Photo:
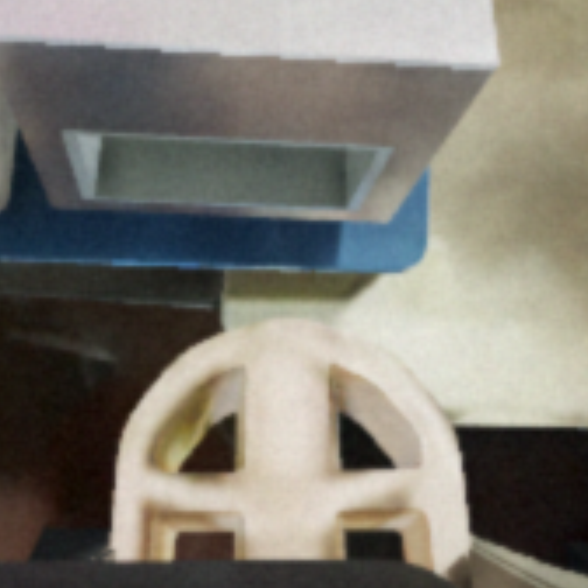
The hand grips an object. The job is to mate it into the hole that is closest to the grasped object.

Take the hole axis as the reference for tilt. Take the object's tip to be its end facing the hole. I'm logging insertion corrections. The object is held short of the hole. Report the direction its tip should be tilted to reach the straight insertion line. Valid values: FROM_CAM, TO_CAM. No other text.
TO_CAM
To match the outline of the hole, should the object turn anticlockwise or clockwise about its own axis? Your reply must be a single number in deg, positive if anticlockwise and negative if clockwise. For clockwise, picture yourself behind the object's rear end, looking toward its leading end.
-6
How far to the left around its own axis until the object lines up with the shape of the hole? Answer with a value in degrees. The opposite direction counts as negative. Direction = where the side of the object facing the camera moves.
-6
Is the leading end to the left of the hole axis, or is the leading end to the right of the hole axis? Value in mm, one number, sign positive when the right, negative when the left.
13.5
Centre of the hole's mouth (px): (226,175)
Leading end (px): (286,344)
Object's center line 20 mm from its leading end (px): (287,449)
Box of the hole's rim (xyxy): [77, 134, 378, 208]
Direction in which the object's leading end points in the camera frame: [-0.01, -0.85, 0.53]
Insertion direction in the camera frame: [0.01, -0.90, 0.44]
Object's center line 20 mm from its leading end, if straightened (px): (285,451)
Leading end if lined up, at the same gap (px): (219,343)
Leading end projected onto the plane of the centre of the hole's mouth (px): (286,176)
